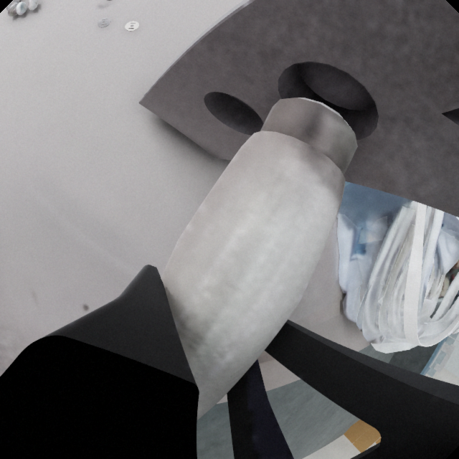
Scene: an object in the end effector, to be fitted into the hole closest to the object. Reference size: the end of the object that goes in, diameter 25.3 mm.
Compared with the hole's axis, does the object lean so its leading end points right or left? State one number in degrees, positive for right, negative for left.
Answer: -1
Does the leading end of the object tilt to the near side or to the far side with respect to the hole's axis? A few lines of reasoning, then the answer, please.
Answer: If it were straight, the object would be seen about 56° from end-on
It's seen about 60° from end-on
Its back end leans 60 - 56 = 4° to the far side, so its leading end points to the near side
Answer: near side
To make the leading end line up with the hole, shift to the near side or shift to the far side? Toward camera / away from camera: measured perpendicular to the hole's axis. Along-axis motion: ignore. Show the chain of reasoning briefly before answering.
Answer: Leading end at (316, 122), hole at (326, 105)
Gap along the axis ≈ 8.3 mm
Pushed straight in, it lands at (327, 101)
Its miss has a component of 4.1 px to the near side
Scale that way ≈ 2.24 px/mm
Offset = 4.1 / 2.24 = 1.8 mm
Answer: far side
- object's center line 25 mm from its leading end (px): (272, 210)
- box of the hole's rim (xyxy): [278, 61, 378, 140]
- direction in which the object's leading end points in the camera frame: [0.47, -0.88, -0.09]
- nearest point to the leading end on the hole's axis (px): (315, 126)
